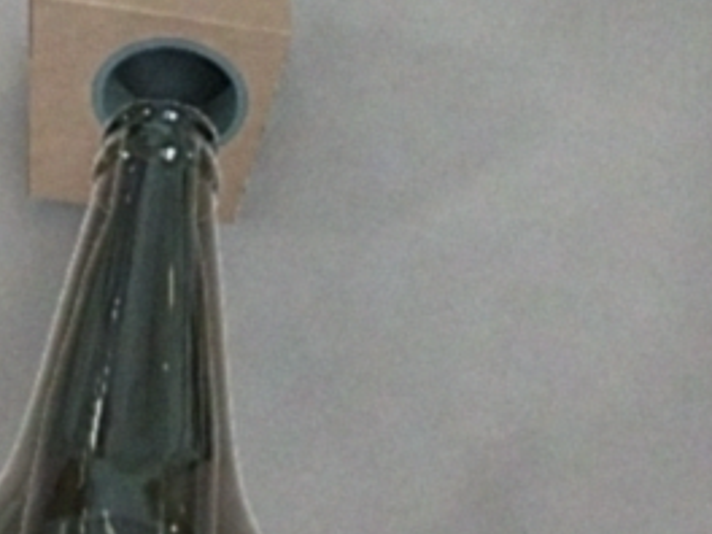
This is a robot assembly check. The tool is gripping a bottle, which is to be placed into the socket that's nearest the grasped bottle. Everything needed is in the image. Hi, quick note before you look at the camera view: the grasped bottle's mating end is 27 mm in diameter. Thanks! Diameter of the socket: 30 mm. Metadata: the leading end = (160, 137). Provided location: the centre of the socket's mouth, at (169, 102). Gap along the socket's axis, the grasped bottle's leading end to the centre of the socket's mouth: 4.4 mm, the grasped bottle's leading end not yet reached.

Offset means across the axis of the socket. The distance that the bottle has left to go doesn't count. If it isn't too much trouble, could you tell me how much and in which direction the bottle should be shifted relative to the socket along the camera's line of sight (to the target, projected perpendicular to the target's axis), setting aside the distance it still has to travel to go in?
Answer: 6 mm toward the camera
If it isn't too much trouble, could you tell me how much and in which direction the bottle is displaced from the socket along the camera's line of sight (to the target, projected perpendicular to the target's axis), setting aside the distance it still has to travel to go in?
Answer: 6 mm away from the camera
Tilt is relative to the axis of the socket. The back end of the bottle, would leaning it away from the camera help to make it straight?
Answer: No
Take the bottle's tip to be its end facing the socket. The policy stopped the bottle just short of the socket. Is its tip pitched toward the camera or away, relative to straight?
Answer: Its tip is pitched toward the camera.
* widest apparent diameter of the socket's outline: 137 px
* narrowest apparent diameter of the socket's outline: 104 px
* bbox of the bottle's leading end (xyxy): [103, 96, 218, 174]
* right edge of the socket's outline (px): (237, 110)
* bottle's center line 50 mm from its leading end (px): (138, 351)
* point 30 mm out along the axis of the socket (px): (158, 204)
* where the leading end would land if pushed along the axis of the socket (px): (162, 124)
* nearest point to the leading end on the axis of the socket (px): (167, 115)
